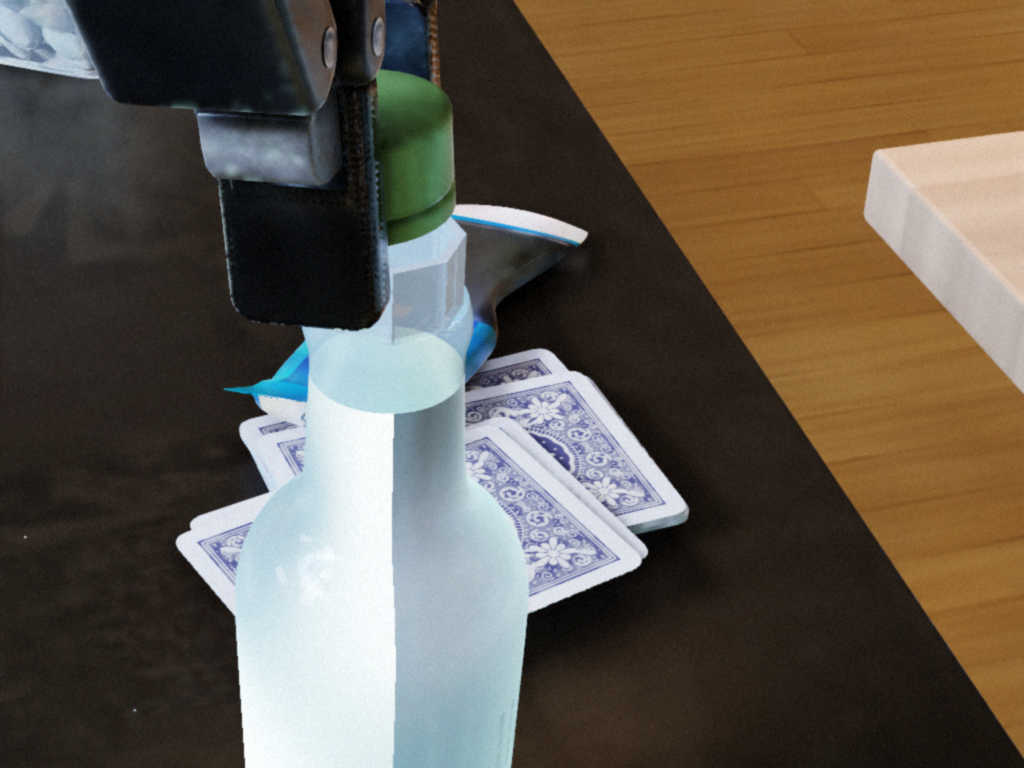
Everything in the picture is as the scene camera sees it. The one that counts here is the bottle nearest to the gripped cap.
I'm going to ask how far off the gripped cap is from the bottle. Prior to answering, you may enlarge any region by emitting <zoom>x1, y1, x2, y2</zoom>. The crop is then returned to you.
<zoom>220, 30, 580, 390</zoom>
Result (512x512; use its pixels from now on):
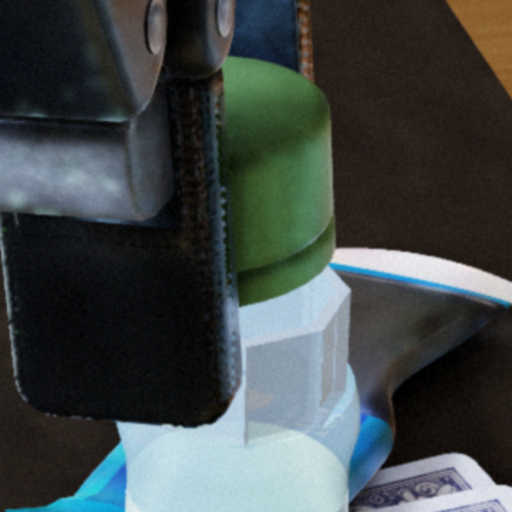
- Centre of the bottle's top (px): (242, 289)
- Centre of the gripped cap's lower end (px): (201, 249)
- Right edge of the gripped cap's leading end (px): (336, 244)
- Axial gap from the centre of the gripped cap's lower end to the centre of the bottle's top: 5.5 mm
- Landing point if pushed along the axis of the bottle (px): (200, 296)
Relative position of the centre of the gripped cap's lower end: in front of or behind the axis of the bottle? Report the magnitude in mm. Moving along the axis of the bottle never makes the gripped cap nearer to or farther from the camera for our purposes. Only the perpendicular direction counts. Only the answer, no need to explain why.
In front, 1.5 mm
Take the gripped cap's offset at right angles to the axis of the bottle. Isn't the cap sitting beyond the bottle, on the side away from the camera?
No
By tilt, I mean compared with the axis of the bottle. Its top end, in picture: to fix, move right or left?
right
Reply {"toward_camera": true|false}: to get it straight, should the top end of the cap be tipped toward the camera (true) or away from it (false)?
{"toward_camera": true}
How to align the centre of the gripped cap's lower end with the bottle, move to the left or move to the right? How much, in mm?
Right, 4.3 mm
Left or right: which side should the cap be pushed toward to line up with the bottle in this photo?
right
